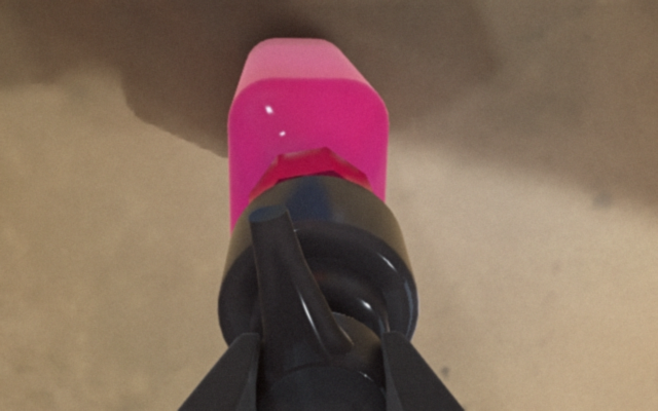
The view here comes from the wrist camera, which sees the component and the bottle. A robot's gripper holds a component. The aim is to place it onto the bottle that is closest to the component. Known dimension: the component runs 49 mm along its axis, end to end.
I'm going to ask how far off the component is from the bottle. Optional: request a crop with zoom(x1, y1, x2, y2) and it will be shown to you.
zoom(180, 91, 500, 411)
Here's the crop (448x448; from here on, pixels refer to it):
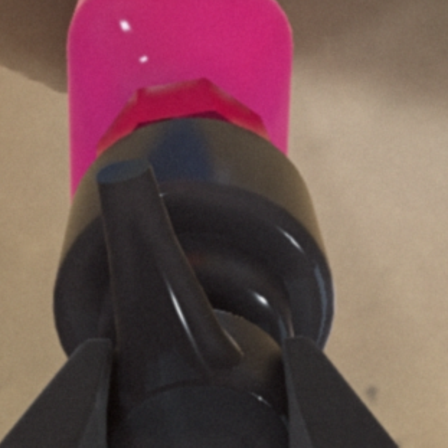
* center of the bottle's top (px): (191, 201)
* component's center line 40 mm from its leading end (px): (197, 404)
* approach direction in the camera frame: [-0.07, -0.32, 0.94]
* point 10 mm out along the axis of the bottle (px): (195, 226)
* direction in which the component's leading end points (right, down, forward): [-0.03, -0.40, 0.92]
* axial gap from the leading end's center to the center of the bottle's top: 11 mm
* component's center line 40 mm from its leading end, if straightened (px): (213, 378)
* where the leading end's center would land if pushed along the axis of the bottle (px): (187, 204)

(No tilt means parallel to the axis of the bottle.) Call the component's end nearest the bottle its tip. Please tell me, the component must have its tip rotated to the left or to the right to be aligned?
To the left.

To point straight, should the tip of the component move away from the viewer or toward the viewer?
away

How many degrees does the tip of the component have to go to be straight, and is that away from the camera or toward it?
4°, away from the camera
